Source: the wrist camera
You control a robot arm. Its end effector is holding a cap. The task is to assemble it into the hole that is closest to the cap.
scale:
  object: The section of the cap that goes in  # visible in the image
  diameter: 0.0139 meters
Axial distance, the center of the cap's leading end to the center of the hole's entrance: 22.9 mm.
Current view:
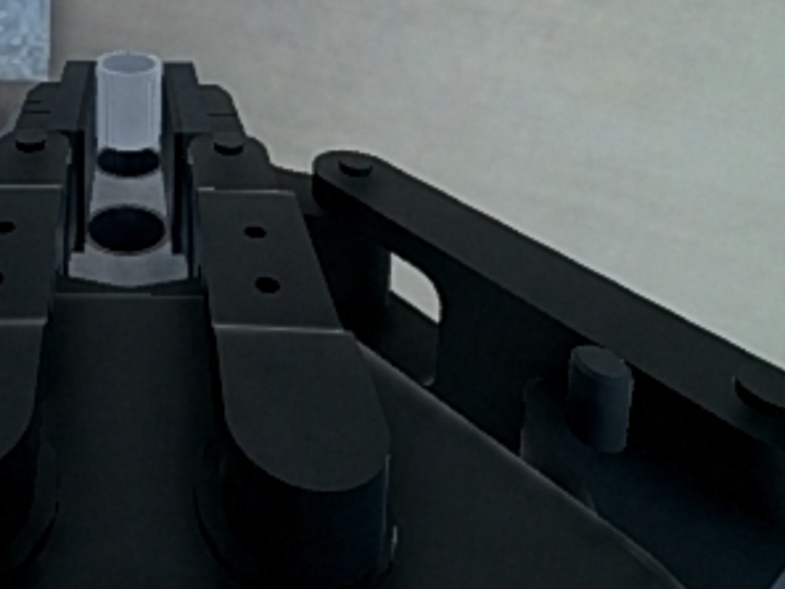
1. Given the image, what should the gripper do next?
Move the cap 0.37 cm further from the camera. Then slide it straight in.
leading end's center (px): (127, 138)
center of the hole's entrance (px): (126, 228)
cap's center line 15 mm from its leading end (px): (128, 72)
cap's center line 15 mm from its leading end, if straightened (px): (128, 72)
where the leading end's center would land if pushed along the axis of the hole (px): (126, 237)
